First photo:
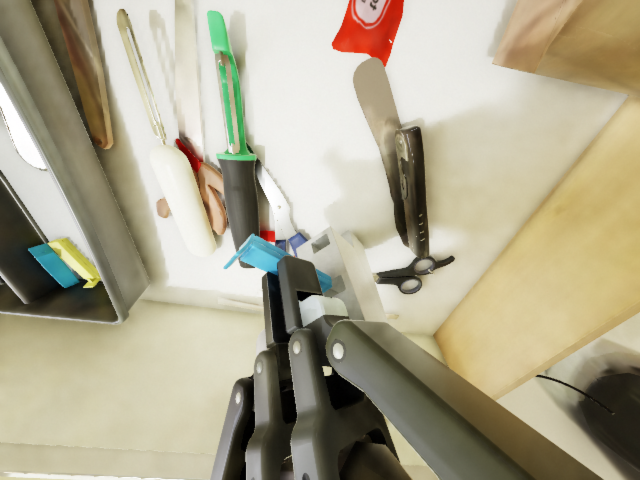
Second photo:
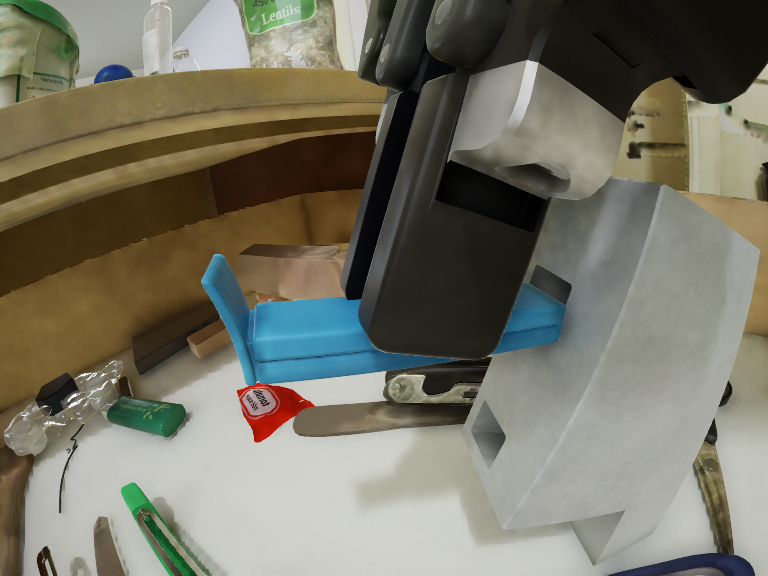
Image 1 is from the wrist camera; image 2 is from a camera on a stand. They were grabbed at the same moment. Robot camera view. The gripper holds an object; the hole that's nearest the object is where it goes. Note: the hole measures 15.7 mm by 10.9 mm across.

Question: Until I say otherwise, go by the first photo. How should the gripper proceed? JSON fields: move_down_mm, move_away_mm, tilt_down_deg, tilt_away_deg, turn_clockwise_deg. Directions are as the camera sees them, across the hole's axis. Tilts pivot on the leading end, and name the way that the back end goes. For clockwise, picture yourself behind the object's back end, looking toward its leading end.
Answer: {"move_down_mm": -2.1, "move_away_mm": -4.4, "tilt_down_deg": 0, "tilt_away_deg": -15, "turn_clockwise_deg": -1}
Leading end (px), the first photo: [325, 286]
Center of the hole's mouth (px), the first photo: [333, 287]
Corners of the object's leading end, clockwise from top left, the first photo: [317, 286], [331, 276], [333, 287], [318, 297]
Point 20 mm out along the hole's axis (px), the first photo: [315, 277]
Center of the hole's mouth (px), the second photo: [544, 297]
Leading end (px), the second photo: [543, 311]
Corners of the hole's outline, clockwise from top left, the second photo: [536, 263], [572, 285], [553, 335], [521, 306]
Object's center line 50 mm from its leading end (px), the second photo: [284, 336]
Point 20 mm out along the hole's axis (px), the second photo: [462, 278]
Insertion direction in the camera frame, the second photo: [0.97, 0.19, 0.18]
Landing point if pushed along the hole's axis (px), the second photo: [552, 313]
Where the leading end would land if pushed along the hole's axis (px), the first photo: [327, 287]
